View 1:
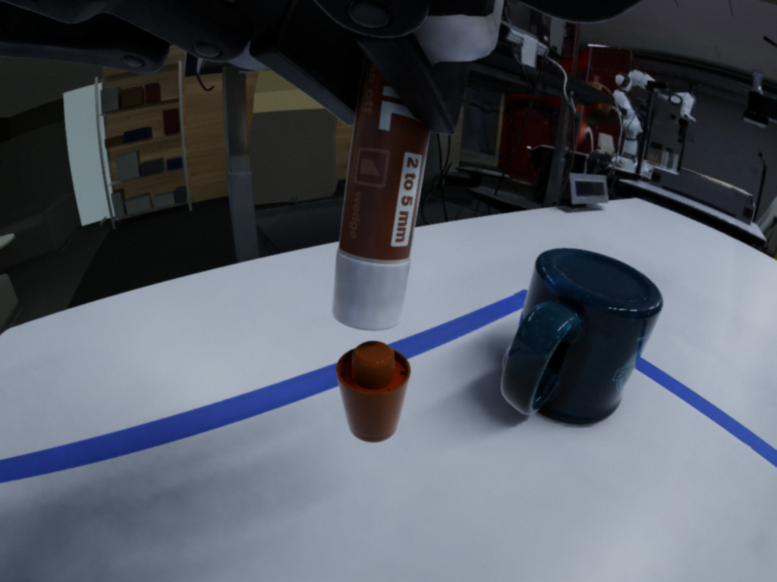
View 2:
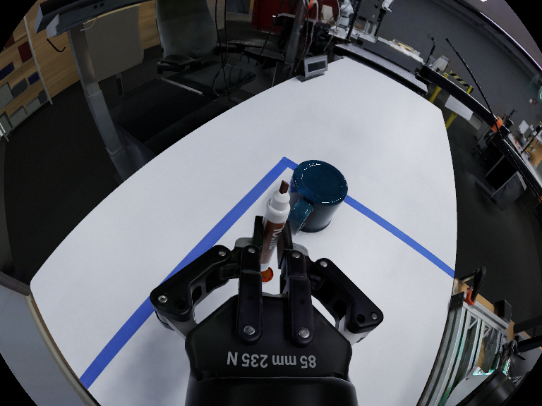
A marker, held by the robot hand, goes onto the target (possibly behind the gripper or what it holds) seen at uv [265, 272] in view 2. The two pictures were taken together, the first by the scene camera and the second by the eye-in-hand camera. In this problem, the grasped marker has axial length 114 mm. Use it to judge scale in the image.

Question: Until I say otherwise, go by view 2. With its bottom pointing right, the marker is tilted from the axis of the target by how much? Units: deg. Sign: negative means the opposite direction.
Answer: 0

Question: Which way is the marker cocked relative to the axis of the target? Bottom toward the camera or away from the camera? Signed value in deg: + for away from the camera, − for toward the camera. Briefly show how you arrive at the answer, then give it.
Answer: Bottom at (260, 264)
50 mm back along its center line: (268, 237)
If it were straight, that would be at (265, 245)
The difference has a component of 9.2 px away from the camera
At about 1.08 px/mm, that's 9.2 / 1.08 = 8.5 mm
Its back end leans asin(8.5 / 50) = 10° that way, so its bottom points toward the camera
Answer: -10

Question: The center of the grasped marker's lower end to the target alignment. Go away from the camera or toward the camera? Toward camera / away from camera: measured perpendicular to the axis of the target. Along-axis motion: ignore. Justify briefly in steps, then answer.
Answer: View 2: bottom at (260, 264), target at (265, 272)
View 1: bottom at (366, 314), target at (373, 350)
Let g be the gap along the axis, d the offset away from view 2's camera, and s the offset to the right in view 2
s ≈ -7.7 mm
In view 2 it looks 6.3 mm out along the axis: 0.29 g + 0.96 d + 0.06 s = 6.3
In view 1 it looks 9.4 mm out along the axis: 0.78 g + 0.47 d - 0.42 s = 9.4
Solving: g = 4.5 mm, d = 5.7 mm
Answer: toward

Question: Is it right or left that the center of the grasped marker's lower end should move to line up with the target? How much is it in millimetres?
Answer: right, 7.7 mm
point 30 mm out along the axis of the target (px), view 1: (374, 232)
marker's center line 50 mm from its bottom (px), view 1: (394, 113)
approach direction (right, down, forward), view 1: [-0.03, 0.88, 0.48]
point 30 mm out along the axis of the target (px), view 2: (268, 263)
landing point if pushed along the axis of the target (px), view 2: (260, 265)
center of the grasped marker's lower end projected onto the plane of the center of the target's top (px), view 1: (366, 328)
